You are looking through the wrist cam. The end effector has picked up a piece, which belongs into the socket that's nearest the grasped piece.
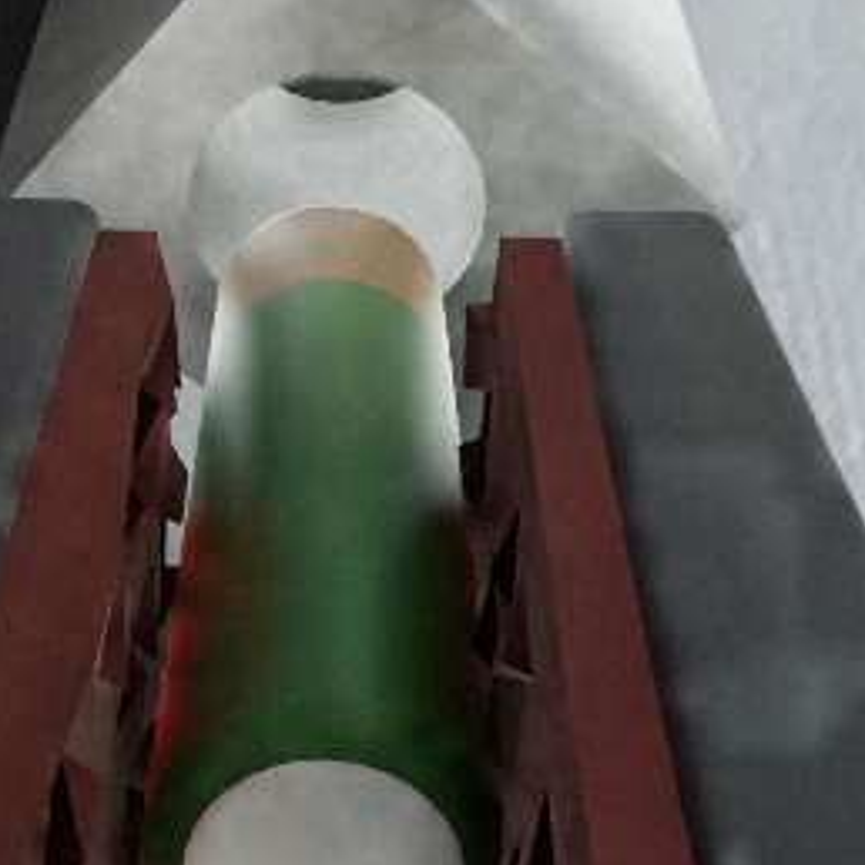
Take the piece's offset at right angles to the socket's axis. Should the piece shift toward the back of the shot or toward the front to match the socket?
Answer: Toward the front

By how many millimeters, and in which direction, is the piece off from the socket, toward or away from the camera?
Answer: 2.2 mm away from the camera

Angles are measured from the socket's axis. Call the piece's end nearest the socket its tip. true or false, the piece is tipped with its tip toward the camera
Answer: false

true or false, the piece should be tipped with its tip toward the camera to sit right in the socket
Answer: true

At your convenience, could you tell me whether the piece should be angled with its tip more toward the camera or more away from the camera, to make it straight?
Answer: Toward
